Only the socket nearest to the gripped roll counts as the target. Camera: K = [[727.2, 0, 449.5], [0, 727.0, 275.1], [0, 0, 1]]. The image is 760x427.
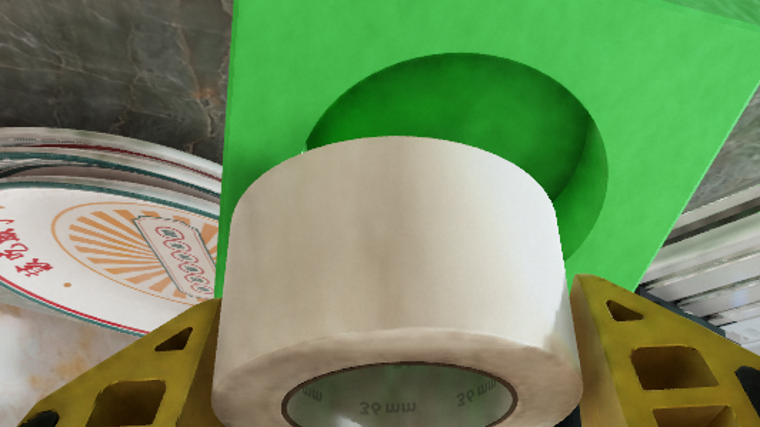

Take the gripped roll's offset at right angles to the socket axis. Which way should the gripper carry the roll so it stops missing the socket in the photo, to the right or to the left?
It should carry it to the right.
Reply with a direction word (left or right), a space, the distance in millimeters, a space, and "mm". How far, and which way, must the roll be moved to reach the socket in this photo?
right 13 mm
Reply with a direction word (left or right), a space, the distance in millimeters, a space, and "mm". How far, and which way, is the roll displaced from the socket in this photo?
left 13 mm
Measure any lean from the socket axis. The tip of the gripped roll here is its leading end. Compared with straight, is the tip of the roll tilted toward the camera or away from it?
The tip is tilted 16° toward the camera.
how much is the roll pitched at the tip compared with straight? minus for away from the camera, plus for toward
+16°
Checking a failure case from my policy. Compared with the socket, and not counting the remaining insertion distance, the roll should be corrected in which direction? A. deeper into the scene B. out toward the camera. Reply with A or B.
B
